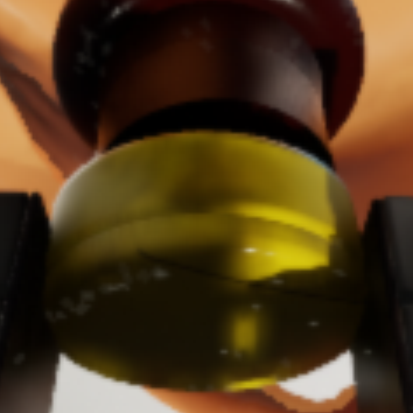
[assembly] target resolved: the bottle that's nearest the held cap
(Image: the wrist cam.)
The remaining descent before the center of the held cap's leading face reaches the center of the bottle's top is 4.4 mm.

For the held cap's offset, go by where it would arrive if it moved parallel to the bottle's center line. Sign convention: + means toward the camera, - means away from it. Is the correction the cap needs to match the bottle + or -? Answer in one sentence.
The correction is +.

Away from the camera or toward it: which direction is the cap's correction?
Toward the camera.

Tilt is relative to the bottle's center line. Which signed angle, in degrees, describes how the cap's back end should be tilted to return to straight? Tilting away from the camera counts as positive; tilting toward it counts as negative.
-7°

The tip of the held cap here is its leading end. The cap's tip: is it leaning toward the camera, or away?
toward

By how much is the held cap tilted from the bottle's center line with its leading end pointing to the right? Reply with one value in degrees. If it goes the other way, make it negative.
1
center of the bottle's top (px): (214, 194)
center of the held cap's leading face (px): (203, 231)
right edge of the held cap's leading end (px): (353, 227)
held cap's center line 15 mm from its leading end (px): (205, 335)
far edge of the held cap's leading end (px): (207, 302)
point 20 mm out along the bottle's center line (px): (220, 319)
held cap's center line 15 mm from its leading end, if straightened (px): (206, 327)
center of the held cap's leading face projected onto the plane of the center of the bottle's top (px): (202, 207)
